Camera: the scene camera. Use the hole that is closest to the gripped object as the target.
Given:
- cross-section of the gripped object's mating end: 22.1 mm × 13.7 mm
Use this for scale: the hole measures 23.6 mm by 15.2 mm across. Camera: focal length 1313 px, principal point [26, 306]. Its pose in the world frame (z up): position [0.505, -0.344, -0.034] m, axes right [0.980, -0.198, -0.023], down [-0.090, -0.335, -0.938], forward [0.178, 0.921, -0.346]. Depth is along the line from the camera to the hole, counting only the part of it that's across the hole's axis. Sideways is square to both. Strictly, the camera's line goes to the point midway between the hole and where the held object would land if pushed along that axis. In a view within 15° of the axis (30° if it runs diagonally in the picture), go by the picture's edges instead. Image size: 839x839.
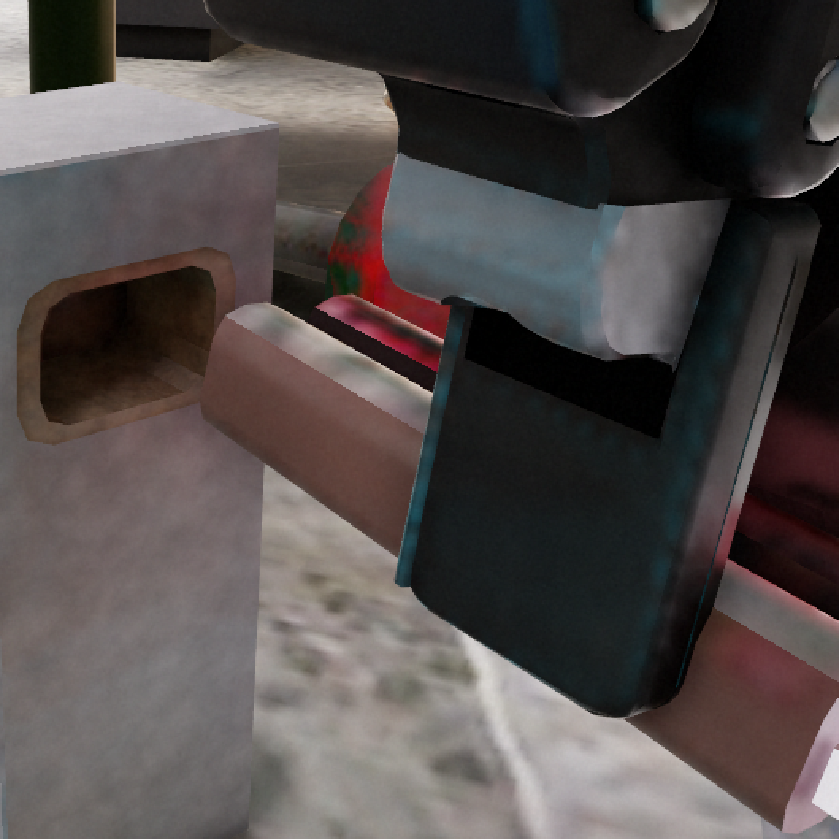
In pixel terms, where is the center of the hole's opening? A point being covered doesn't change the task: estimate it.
[130, 345]
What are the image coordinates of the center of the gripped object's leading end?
[285, 358]
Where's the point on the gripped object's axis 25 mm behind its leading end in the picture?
[465, 466]
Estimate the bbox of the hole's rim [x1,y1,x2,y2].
[40, 266, 216, 425]
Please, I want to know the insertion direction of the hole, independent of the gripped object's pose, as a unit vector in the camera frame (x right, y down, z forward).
[-0.51, -0.29, 0.81]
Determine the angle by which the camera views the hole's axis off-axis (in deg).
41
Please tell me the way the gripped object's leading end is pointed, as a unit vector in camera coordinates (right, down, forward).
[-0.51, -0.37, 0.78]
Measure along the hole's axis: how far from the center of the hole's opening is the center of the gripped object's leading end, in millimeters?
12.4 mm
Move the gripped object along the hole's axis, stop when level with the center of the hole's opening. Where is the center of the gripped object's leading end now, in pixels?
[212, 323]
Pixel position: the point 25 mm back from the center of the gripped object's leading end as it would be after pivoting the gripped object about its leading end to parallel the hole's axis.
[470, 445]
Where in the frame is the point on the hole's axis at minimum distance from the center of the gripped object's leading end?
[200, 382]
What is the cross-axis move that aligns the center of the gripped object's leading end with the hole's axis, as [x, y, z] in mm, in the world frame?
[-10.7, -3.8, 0.0]
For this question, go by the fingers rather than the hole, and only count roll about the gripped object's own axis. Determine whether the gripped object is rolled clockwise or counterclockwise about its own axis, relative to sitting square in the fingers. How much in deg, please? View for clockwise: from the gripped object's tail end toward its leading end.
0°
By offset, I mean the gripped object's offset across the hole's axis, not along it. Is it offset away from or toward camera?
Away
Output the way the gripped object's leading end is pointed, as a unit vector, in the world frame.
[-0.32, 0.94, 0.09]
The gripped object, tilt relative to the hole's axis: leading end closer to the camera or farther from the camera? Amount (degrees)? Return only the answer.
2° closer
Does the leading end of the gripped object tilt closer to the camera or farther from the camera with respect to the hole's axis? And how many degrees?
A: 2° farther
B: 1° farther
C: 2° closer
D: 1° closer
C
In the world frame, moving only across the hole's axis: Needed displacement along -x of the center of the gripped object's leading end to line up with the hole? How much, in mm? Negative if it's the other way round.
10.7
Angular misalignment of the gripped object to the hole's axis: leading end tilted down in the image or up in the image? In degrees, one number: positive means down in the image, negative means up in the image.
-4
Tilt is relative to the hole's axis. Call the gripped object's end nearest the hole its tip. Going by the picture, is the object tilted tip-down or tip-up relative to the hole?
tip-up
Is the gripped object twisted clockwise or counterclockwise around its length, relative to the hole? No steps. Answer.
clockwise
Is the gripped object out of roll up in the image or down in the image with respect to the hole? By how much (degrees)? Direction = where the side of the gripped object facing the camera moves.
7° up
